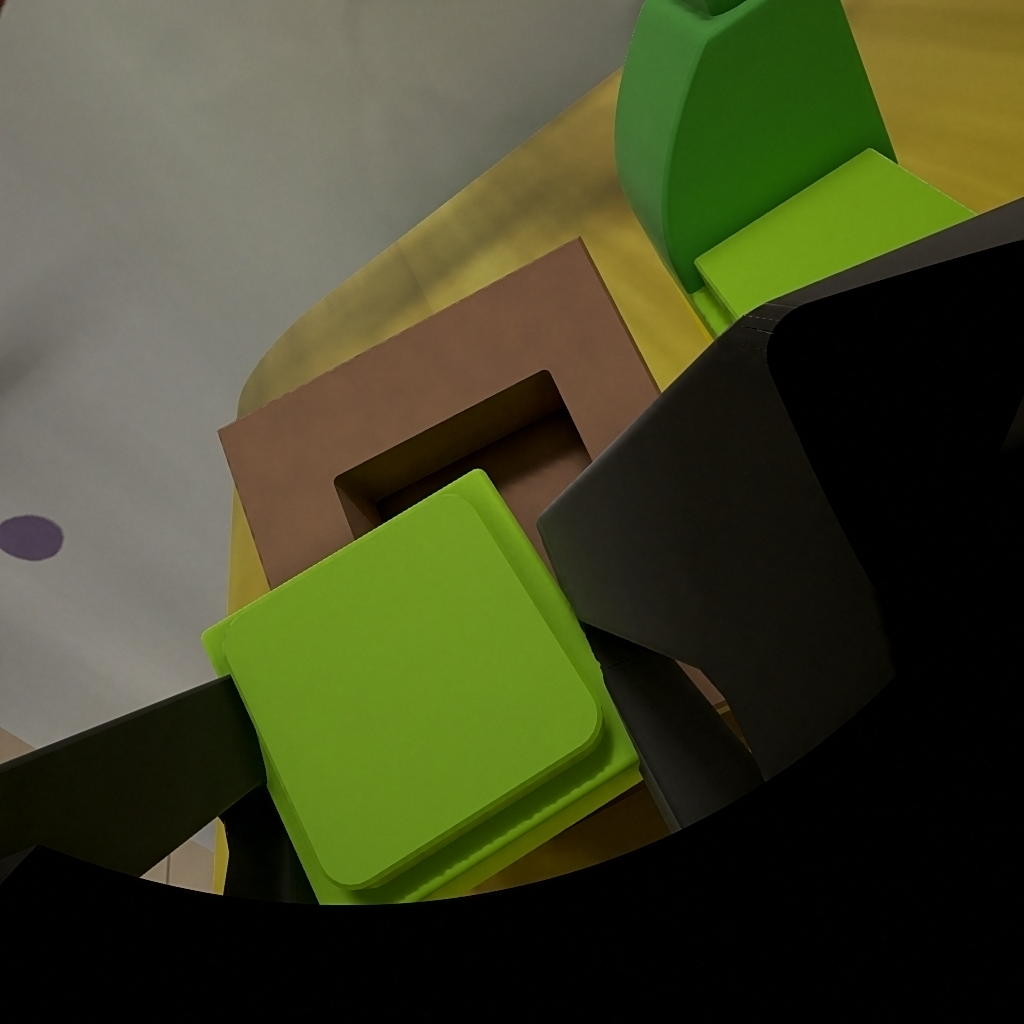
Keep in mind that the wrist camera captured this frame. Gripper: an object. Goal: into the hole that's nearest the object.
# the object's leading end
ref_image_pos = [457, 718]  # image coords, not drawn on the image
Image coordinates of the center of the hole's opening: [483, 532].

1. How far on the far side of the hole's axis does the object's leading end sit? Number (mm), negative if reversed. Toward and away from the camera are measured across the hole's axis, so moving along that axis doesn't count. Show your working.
Leading end at [457, 718], hole at [483, 532]
Gap along the axis ≈ 10.6 mm
Pushed straight in, it lands at [484, 718]
Its miss has a component of 61.6 px nearer to the camera
Scale that way ≈ 7.71 px/mm
Offset = 61.6 / 7.71 = 8.0 mm
Final answer: -8.0
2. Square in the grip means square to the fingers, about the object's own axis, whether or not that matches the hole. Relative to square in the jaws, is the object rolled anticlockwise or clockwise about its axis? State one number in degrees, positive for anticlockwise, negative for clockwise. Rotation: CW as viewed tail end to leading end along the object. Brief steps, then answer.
Across its leading end, its midline runs from [331, 796] to [580, 641]
Square in the fingers, that would run from [322, 773] to [591, 663]
So it's rolled about 10° anticlockwise
Final answer: +10
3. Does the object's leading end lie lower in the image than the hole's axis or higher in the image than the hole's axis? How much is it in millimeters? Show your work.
Leading end at [457, 718], hole at [483, 532]
Gap along the axis ≈ 10.6 mm
Pushed straight in, it lands at [484, 718]
Its miss has a component of 175.2 px toward the bottom of the picture
Scale that way ≈ 8.16 px/mm
Offset = 175.2 / 8.16 = 21.5 mm
Final answer: lower, 21.5 mm
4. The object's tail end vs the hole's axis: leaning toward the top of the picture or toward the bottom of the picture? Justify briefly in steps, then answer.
Leading end at [457, 718]
20 mm back along its center line: [413, 684]
If it were straight, that would be at [386, 718]
The difference has a component of 40.3 px toward the top of the picture
At about 11.45 px/mm, that's 40.3 / 11.45 = 3.5 mm
Its tail end leans asin(3.5 / 20) = 10° that way, so its leading end points toward the bottom of the picture
Final answer: up
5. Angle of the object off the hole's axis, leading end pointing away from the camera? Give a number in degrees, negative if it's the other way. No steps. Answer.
+4
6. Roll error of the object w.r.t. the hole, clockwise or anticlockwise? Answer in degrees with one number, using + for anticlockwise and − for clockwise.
+9
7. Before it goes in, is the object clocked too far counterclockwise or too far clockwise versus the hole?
counterclockwise
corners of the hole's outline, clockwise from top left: [331, 478], [547, 367], [655, 593], [416, 705]
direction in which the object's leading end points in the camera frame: [0.14, 0.36, 0.92]
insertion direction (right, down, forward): [0.26, 0.21, 0.94]
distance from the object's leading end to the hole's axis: 22.9 mm
